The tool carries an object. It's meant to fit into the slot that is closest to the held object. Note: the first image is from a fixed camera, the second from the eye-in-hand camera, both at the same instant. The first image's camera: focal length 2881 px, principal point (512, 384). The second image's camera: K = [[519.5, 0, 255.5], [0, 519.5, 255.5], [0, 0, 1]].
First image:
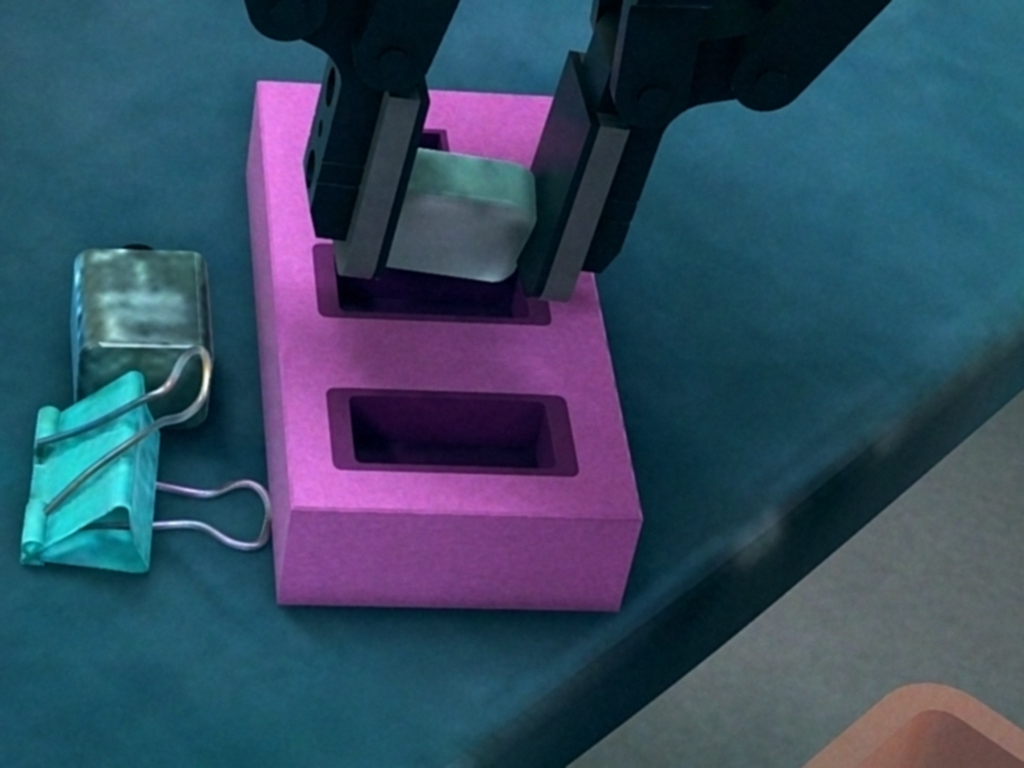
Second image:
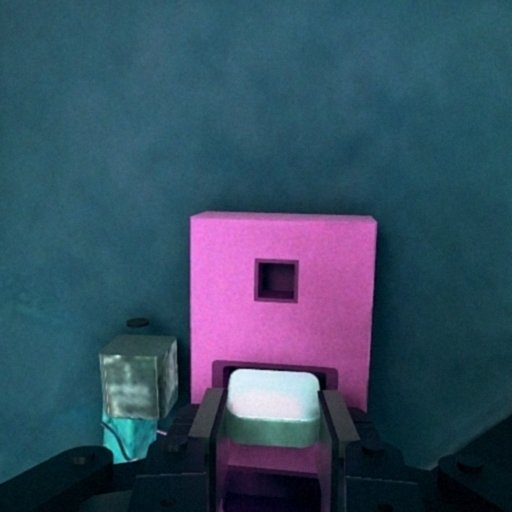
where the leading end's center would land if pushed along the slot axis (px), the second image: (274, 379)
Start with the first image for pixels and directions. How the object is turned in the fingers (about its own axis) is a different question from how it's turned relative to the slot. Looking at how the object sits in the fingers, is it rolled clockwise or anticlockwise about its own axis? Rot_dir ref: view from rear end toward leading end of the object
clockwise
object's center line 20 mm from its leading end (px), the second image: (272, 427)
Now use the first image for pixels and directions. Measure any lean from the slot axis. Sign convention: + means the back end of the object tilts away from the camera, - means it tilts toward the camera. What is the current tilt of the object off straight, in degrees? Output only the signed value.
-11
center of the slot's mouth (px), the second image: (273, 392)
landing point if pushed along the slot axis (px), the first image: (430, 267)
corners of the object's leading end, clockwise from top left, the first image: (360, 218), (505, 239), (506, 284), (360, 263)
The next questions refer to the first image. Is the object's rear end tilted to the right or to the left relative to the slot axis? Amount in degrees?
right, 8 degrees
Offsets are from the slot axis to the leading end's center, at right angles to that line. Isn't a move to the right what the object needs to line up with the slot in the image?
Yes
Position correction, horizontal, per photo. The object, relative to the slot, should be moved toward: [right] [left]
Right
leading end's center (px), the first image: (433, 251)
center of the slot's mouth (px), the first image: (431, 284)
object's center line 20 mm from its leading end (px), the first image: (463, 180)
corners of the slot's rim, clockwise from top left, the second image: (223, 365), (326, 372), (324, 419), (222, 411)
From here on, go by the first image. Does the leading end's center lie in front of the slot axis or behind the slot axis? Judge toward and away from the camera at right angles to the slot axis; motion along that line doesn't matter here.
behind
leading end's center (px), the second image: (273, 383)
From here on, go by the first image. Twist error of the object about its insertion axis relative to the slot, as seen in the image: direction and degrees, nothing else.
clockwise 2°
